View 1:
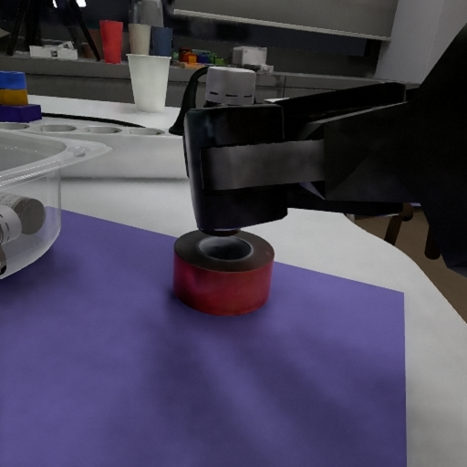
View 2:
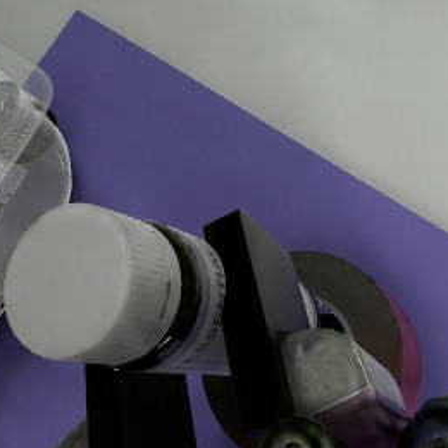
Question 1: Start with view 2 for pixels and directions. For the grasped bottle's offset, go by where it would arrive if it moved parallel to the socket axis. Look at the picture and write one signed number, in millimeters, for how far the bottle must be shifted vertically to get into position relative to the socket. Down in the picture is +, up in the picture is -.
+5.6 mm
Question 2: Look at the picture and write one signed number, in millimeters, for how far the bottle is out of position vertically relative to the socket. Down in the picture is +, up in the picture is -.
-5.6 mm
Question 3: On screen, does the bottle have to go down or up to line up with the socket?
Down
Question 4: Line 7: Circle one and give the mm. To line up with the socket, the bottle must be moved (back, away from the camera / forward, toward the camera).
Forward, toward the camera, 4.4 mm
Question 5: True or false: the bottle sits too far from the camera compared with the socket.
True
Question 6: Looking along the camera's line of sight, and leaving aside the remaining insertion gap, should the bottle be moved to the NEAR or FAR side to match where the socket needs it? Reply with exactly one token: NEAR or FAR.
NEAR
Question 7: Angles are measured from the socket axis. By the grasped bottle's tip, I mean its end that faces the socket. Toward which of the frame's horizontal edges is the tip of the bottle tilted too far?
Toward the top edge
